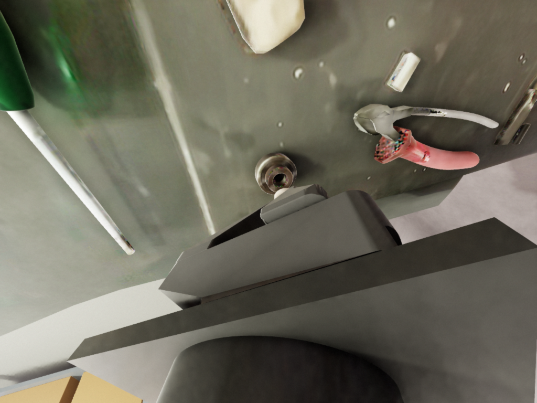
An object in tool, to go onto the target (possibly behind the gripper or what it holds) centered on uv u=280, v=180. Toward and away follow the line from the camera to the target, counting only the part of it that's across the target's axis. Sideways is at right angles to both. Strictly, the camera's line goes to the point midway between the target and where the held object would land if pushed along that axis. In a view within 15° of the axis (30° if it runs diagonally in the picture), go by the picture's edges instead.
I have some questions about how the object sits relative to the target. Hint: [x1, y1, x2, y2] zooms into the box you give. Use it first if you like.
[240, 160, 340, 260]
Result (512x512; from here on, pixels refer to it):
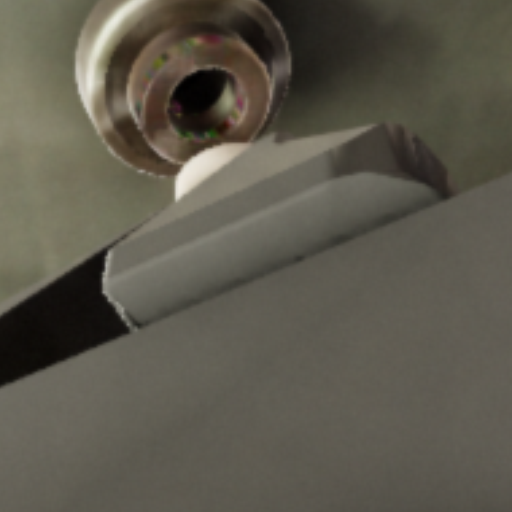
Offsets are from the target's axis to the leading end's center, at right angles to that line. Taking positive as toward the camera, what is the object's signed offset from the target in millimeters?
-8.8 mm
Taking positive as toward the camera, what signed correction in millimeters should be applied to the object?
+8.8 mm
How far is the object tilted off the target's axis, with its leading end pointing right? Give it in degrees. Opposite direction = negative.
16
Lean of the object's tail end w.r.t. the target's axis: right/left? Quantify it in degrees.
16° left
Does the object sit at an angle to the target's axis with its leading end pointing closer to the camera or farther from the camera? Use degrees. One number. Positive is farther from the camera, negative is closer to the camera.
-7
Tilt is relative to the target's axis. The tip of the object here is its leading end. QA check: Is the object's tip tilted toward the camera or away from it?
The tip is tilted 7° toward the camera.
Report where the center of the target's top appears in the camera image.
[207, 107]
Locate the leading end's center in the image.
[232, 180]
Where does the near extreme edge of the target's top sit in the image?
[173, 56]
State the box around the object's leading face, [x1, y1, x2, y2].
[174, 138, 290, 220]
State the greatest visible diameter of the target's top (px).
140
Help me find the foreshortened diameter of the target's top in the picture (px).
117
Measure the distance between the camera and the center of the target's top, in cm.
14.0 cm
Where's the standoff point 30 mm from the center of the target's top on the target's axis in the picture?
[290, 224]
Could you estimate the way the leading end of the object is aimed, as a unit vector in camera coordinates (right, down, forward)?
[-0.07, -0.73, 0.68]
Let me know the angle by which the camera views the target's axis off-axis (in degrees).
32
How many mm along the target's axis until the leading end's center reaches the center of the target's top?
5.2 mm
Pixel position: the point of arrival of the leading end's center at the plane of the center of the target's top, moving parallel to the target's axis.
[220, 162]
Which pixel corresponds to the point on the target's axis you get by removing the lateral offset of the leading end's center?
[219, 124]
